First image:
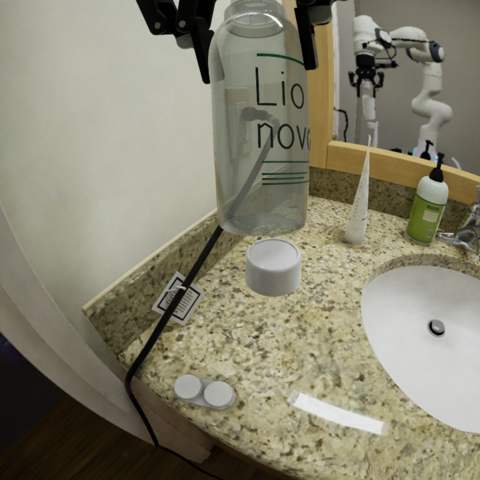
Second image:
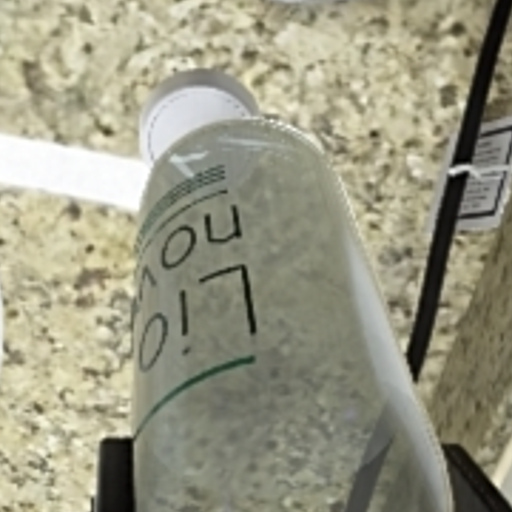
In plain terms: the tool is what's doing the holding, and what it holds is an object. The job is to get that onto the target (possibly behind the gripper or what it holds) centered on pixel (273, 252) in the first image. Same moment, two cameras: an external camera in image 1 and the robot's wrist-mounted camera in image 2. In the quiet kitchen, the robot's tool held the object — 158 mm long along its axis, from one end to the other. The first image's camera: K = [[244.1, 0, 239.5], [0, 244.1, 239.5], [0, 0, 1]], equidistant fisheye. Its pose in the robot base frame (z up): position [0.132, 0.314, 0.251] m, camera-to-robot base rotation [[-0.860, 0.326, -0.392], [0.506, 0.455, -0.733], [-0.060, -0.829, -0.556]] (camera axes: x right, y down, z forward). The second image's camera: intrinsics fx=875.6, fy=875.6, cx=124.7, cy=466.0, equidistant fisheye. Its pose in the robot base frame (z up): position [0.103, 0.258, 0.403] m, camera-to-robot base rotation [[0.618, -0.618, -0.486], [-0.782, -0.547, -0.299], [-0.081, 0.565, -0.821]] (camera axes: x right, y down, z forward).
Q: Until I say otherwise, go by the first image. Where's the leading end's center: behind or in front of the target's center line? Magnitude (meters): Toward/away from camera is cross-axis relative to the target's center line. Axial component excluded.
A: behind, 0.017 m

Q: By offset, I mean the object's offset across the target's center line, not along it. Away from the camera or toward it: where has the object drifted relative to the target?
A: Away from it

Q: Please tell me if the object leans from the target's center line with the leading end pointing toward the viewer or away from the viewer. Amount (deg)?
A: toward, 14.7°

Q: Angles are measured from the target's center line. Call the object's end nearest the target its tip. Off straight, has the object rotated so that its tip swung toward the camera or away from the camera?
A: Toward the camera

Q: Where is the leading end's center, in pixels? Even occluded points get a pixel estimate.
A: [262, 224]

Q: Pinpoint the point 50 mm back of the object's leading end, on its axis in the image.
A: [261, 144]

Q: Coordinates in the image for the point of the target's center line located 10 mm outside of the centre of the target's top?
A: [273, 238]

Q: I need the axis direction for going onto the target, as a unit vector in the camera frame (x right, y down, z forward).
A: [0.06, 0.83, 0.56]

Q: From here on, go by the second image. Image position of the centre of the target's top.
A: [201, 142]

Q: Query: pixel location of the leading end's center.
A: [241, 204]

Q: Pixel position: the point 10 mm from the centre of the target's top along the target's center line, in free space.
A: [201, 151]

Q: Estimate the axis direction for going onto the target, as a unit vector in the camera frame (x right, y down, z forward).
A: [0.08, -0.57, 0.82]

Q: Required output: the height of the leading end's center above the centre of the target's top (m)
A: 0.009 m

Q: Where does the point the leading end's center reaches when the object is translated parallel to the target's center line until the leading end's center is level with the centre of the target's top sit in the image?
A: [239, 194]

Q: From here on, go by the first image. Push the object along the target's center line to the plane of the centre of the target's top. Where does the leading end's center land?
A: [262, 236]

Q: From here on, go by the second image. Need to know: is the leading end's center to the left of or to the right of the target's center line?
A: right
